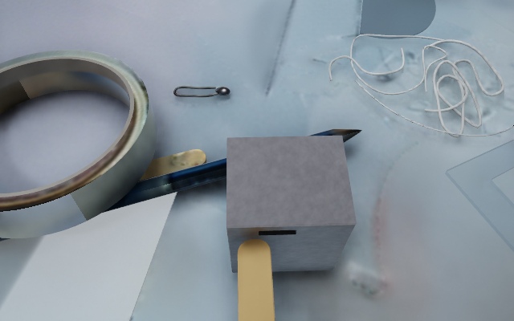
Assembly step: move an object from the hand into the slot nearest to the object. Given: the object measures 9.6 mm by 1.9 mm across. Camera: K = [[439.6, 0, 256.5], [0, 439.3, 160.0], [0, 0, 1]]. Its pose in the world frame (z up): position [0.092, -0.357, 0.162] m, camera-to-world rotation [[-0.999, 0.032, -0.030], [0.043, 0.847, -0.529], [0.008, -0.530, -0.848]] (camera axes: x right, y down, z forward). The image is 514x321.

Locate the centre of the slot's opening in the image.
(277, 232)
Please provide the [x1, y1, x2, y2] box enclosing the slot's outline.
[258, 230, 297, 235]
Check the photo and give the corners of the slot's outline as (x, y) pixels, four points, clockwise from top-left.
(258, 230), (297, 230), (296, 234), (258, 235)
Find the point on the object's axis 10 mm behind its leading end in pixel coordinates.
(254, 272)
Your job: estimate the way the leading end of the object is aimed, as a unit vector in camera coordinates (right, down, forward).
[-0.04, -0.79, 0.62]
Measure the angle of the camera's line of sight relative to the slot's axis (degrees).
67
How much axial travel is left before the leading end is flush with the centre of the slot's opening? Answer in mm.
1 mm
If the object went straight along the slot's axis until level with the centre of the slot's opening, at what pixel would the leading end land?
(253, 237)
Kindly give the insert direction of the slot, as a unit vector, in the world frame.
[-0.01, -1.00, 0.00]
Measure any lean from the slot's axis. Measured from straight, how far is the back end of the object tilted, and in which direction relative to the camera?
6°, toward the camera
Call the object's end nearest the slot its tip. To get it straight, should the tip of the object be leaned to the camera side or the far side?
Lean it 6° to the camera side.
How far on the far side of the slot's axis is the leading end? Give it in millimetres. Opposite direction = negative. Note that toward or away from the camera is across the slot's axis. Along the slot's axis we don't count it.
+3
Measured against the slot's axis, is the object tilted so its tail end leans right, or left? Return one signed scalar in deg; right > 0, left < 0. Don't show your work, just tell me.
+1
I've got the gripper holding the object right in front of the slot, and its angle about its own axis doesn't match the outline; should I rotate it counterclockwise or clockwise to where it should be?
Rotate it 7° clockwise.
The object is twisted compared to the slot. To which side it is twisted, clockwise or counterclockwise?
Counterclockwise
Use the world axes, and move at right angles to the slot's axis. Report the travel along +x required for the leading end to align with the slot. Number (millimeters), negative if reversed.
-7
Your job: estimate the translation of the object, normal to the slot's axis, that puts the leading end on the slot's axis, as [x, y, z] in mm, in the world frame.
[-7.0, 0.1, 3.2]
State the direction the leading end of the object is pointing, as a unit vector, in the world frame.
[-0.01, -0.99, -0.11]
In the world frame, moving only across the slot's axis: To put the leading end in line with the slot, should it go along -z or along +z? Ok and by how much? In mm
3 mm +z
